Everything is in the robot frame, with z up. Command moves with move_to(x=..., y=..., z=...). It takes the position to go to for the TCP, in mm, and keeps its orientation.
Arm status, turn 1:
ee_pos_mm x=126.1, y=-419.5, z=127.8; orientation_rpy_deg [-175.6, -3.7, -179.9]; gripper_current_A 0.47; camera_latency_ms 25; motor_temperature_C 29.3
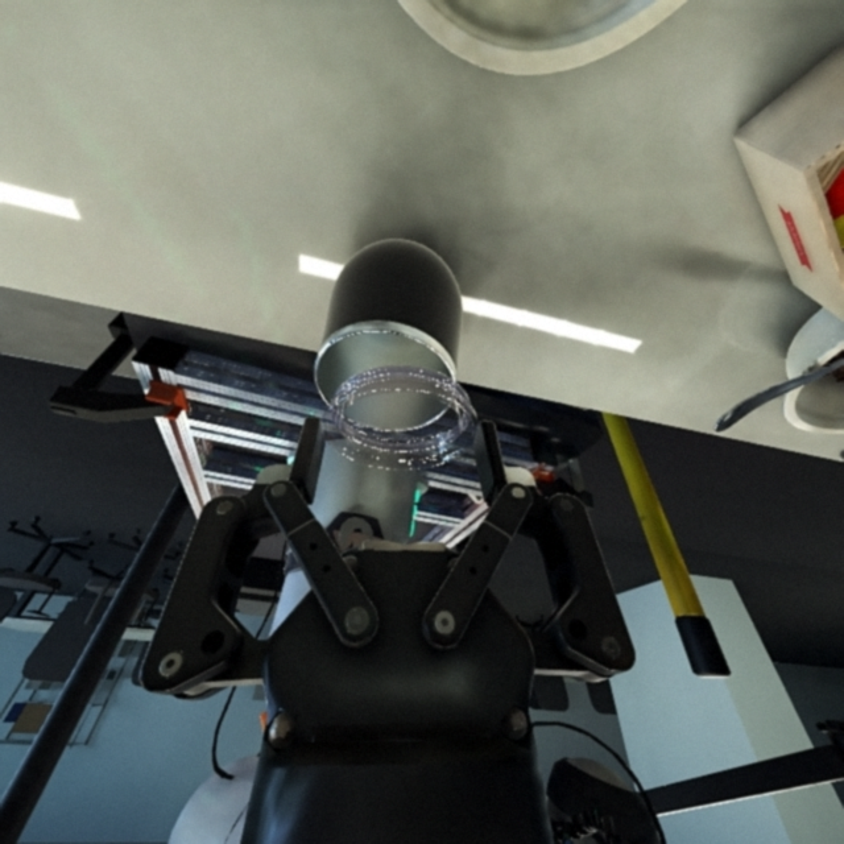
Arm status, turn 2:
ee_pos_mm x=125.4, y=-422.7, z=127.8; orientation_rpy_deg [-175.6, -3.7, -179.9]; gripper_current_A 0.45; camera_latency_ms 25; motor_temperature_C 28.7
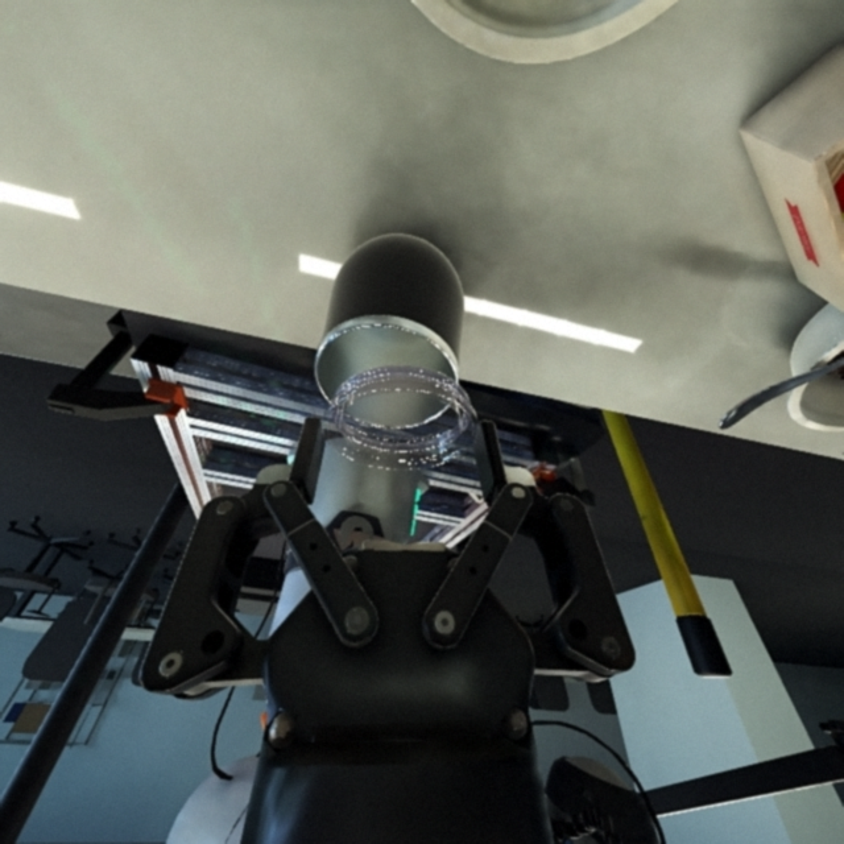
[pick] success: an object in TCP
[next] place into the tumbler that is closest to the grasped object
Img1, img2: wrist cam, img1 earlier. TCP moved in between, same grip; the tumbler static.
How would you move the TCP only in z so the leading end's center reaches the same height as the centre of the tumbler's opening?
move_to(x=125.4, y=-422.7, z=114.2)
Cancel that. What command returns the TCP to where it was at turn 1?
move_to(x=126.1, y=-419.5, z=127.8)
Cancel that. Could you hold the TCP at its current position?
move_to(x=125.4, y=-422.7, z=127.8)
